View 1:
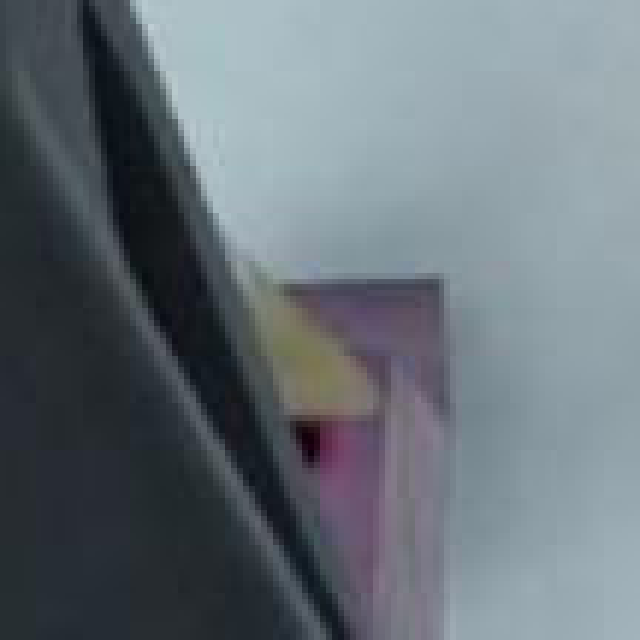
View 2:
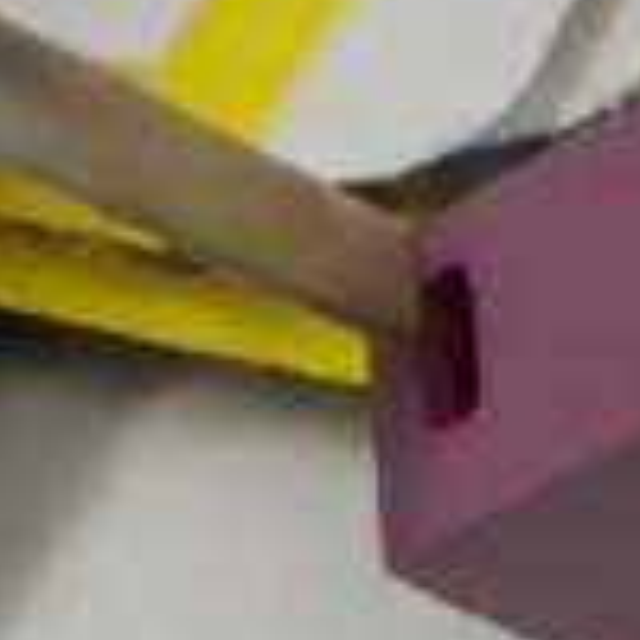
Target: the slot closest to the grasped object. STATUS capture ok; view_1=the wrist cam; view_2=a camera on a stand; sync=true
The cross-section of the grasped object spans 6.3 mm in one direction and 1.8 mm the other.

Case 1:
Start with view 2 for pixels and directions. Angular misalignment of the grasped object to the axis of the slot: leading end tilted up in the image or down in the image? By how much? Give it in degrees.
2 degrees up
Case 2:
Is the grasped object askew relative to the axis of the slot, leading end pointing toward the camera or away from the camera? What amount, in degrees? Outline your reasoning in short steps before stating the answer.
If it were straight, the grasped object would be seen about 51° from end-on
It's seen about 49° from end-on
Its tail end leans 51 - 49 = 2° toward the camera, so its leading end points away from the camera
Answer: 2 degrees away
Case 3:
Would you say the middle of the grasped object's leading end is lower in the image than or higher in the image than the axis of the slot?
higher
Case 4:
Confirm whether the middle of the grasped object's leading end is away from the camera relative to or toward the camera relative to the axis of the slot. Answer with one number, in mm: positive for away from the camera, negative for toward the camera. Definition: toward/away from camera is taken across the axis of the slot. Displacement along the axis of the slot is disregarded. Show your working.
View 2: leading end at [396, 286], slot at [447, 347]
View 1: leading end at [319, 398], slot at [247, 437]
Let g be the gap along the axis, d the offset away from view 2's camera, and s the offset downward in view 2
s ≈ -1.2 mm
In view 2 it looks 3.1 mm out along the axis: 0.77 g + 0.64 d = 3.1
In view 1 it looks -3.8 mm across the axis (down is positive): -0.99 d - 0.13 s = -3.8
Solving: g = 0.7 mm, d = 4.0 mm
Answer: 4.0
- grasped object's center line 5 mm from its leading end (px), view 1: [294, 374]
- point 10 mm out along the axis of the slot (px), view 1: [201, 392]
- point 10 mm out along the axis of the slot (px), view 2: [272, 251]
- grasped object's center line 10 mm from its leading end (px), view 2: [221, 200]
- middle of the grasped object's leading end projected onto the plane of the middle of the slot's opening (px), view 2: [408, 292]
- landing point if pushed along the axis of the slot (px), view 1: [322, 401]
